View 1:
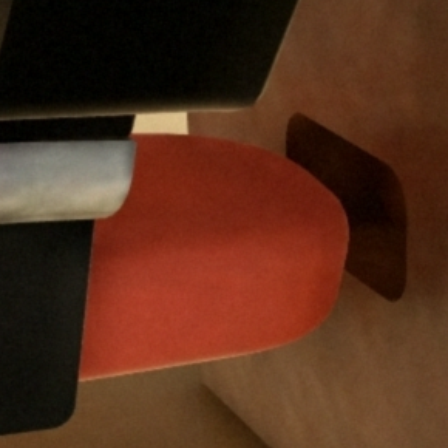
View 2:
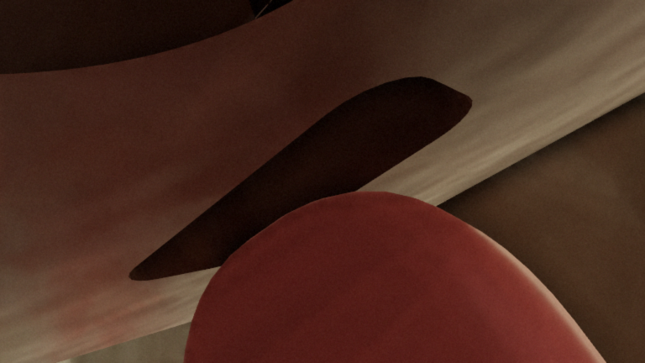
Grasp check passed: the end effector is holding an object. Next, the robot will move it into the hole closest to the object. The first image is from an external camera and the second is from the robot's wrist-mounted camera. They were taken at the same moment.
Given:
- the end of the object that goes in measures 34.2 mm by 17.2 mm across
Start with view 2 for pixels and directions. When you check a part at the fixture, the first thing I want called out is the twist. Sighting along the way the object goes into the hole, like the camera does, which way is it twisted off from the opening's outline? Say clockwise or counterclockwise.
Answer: clockwise
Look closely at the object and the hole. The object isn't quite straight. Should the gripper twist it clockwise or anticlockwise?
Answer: anticlockwise
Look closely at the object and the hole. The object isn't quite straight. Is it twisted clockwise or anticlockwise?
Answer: clockwise
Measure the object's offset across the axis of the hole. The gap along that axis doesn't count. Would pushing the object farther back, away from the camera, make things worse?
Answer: Yes
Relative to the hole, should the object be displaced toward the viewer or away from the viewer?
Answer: Toward the viewer
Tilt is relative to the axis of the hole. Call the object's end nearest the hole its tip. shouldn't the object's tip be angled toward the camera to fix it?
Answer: yes
